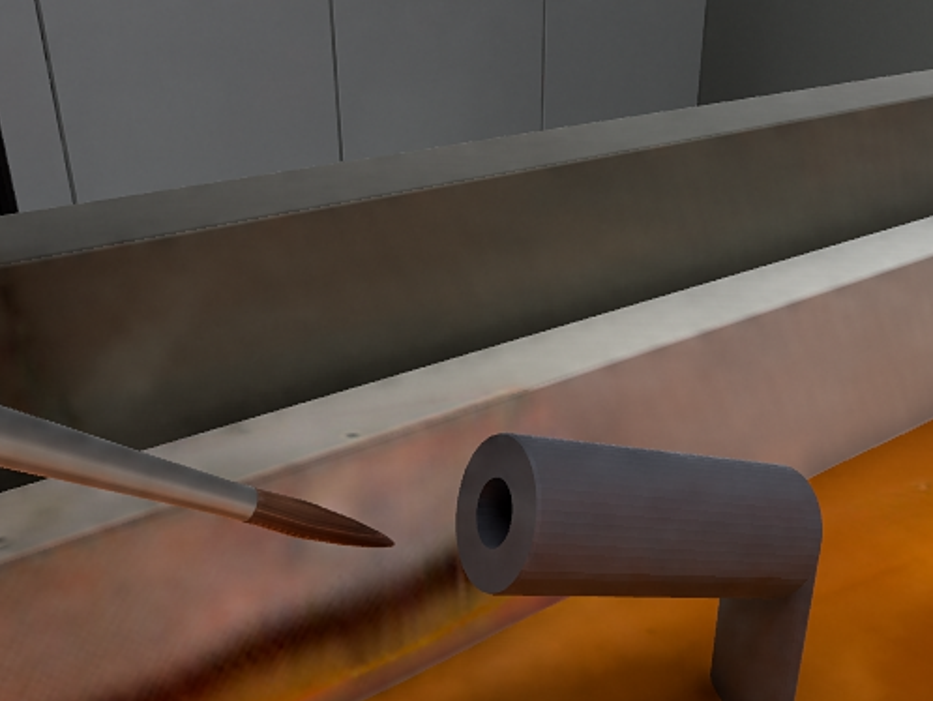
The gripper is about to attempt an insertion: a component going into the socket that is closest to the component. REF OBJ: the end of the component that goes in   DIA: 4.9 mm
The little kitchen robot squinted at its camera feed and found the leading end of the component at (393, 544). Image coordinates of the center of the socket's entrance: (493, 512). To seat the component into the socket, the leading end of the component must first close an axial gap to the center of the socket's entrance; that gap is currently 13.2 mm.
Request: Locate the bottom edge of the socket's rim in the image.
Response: (491, 549)
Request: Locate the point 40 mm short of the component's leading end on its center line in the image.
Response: (37, 447)
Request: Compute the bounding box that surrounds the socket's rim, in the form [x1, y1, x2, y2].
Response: [476, 477, 512, 548]
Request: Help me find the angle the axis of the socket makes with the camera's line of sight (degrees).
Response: 60°
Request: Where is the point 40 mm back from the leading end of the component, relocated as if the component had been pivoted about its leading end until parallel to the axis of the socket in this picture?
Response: (6, 527)
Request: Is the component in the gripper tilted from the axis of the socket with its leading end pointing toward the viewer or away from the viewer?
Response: away
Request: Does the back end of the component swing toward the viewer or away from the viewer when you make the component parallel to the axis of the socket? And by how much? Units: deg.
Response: away, 7°
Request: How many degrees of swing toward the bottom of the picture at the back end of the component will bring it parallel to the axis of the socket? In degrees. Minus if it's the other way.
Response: 11
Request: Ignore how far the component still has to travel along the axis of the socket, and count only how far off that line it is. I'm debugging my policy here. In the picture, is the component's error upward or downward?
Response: Downward
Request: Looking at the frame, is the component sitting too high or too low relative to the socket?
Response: Too low
